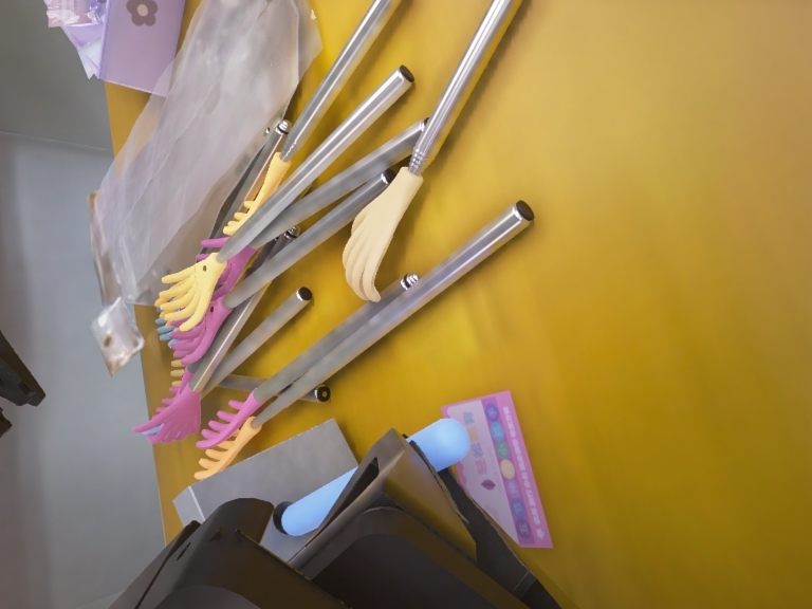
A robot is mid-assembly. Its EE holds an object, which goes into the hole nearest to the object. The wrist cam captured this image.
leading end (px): (293, 521)
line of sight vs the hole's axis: 28 degrees
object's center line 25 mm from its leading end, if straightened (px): (321, 505)

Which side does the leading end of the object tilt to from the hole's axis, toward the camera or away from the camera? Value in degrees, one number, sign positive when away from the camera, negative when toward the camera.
+1

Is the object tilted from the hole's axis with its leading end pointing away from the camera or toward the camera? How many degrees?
away, 1 degree
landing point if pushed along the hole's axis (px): (290, 522)

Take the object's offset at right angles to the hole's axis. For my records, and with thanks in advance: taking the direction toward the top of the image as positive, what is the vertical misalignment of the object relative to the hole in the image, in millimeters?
-3 mm
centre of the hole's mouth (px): (287, 517)

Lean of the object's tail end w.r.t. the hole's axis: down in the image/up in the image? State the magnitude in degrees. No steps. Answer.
down, 1 degree

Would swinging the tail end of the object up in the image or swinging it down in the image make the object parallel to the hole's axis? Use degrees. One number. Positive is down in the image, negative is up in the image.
-1
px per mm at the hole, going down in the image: 2.4
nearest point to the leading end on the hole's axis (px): (290, 516)
